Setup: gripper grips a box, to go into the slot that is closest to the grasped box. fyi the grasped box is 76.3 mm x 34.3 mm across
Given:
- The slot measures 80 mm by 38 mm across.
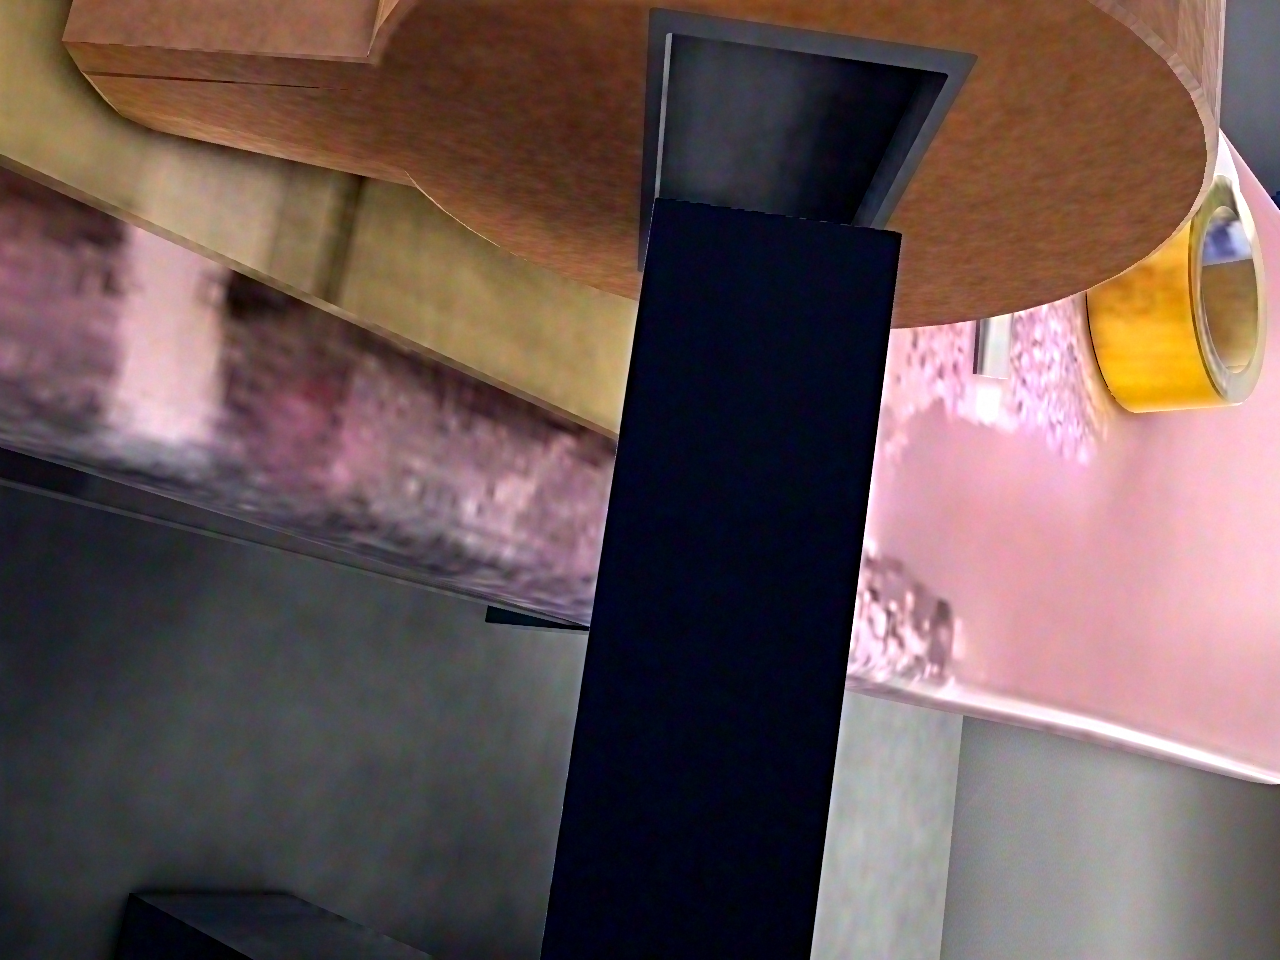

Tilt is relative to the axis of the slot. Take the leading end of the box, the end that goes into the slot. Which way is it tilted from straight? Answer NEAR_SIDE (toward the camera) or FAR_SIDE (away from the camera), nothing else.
NEAR_SIDE
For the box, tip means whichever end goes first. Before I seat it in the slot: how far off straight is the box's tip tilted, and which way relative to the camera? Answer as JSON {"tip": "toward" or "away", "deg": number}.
{"tip": "toward", "deg": 6}
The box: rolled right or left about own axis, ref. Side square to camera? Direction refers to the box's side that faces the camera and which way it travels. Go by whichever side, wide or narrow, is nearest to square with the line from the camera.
right
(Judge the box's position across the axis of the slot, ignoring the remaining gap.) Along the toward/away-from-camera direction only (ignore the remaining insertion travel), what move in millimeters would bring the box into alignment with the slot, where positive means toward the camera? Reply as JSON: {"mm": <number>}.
{"mm": 6.1}
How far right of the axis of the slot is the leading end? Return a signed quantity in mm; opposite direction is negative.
-0.8
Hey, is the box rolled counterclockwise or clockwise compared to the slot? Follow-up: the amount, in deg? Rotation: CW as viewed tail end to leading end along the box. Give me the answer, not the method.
0°
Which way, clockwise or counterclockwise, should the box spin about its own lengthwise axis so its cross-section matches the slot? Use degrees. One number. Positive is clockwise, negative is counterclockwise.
0
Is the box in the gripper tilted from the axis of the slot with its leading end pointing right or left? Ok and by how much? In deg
0°
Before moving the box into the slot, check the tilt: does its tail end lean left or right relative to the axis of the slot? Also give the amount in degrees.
0°
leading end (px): (750, 288)
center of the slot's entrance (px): (768, 188)
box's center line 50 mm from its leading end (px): (708, 580)
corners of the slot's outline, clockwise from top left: (666, 32), (949, 73), (836, 291), (649, 263)
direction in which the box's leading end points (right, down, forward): [0.15, -0.98, 0.10]
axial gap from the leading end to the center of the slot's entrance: 15.6 mm
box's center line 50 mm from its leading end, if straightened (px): (710, 578)
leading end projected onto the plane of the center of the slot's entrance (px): (761, 204)
